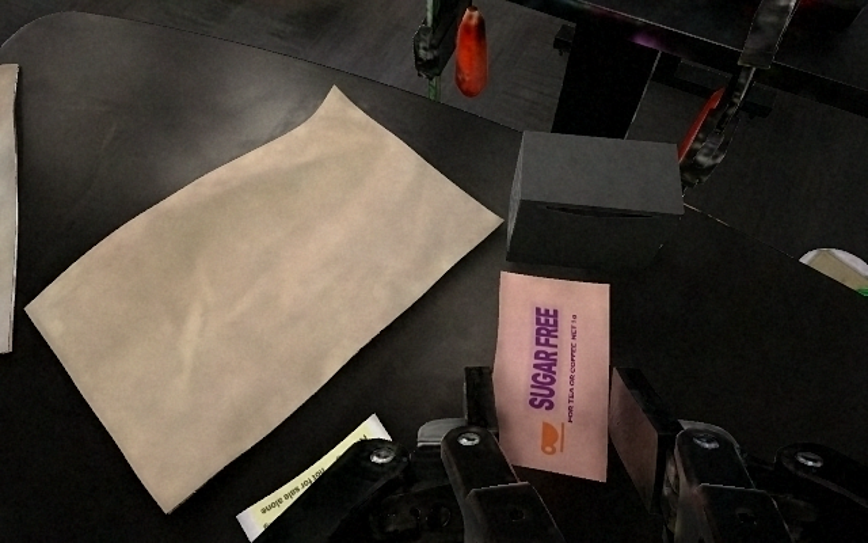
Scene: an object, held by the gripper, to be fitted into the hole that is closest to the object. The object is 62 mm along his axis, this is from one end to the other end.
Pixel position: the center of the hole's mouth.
(597, 214)
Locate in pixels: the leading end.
(554, 278)
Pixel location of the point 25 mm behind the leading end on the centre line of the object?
(551, 350)
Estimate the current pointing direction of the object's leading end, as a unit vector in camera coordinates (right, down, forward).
[0.13, -0.88, 0.45]
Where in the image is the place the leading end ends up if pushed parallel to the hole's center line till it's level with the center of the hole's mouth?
(555, 210)
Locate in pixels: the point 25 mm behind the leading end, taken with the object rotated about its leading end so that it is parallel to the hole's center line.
(553, 349)
